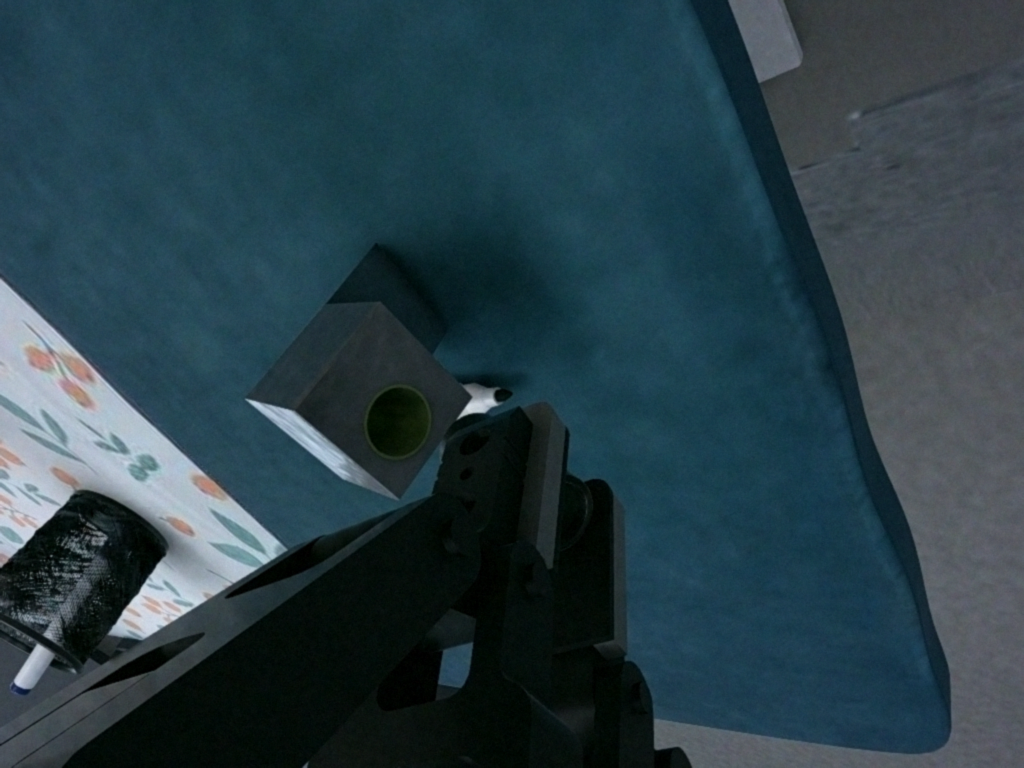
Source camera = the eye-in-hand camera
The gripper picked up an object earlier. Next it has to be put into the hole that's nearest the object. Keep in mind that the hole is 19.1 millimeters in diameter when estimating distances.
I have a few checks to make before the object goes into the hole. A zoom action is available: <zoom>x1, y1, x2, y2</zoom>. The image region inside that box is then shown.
<zoom>280, 290, 540, 550</zoom>
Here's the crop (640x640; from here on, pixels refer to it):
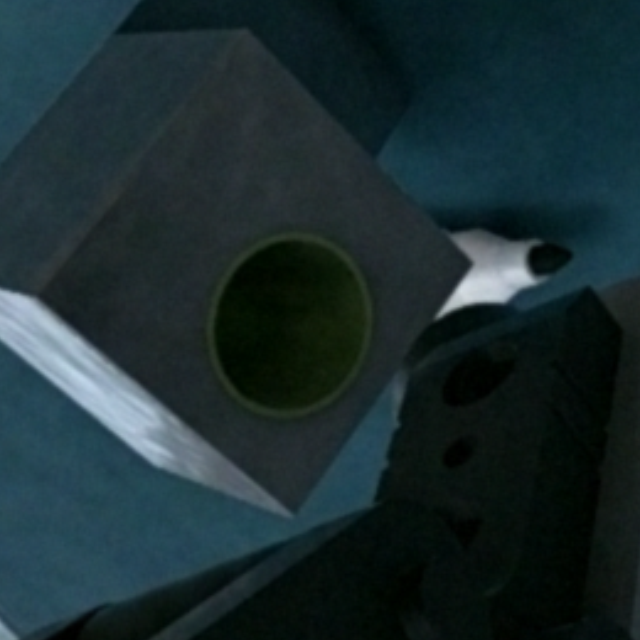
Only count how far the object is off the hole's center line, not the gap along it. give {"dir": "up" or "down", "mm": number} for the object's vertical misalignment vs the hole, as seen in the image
{"dir": "down", "mm": 2.1}
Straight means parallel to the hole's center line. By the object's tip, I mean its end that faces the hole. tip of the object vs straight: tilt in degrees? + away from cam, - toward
+7.7°
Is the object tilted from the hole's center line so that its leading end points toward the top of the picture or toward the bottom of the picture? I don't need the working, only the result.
Up
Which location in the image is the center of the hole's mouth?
[292, 325]
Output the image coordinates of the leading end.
[476, 387]
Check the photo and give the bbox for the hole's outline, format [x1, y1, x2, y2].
[214, 239, 366, 410]
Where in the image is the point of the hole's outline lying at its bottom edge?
[272, 409]
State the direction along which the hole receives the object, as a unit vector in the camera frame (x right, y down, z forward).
[-0.62, -0.07, 0.78]
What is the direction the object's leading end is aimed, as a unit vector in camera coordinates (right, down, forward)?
[-0.45, -0.25, 0.86]
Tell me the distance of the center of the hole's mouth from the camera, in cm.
20.0 cm
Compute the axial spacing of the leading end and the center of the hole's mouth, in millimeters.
36.1
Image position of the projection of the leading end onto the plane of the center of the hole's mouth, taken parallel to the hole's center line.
[289, 343]
